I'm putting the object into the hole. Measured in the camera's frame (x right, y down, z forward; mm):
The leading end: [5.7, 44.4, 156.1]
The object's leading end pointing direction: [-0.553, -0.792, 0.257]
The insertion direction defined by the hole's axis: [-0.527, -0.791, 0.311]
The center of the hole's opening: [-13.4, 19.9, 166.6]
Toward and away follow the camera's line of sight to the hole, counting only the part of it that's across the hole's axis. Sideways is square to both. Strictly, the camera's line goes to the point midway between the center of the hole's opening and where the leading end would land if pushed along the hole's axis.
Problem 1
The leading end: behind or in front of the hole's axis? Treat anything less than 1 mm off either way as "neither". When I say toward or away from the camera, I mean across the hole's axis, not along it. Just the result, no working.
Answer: neither
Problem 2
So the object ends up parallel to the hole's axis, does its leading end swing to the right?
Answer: Yes
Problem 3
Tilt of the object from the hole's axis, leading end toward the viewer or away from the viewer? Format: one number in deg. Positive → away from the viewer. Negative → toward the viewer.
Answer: -3.0
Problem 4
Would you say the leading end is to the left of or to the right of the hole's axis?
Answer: Right
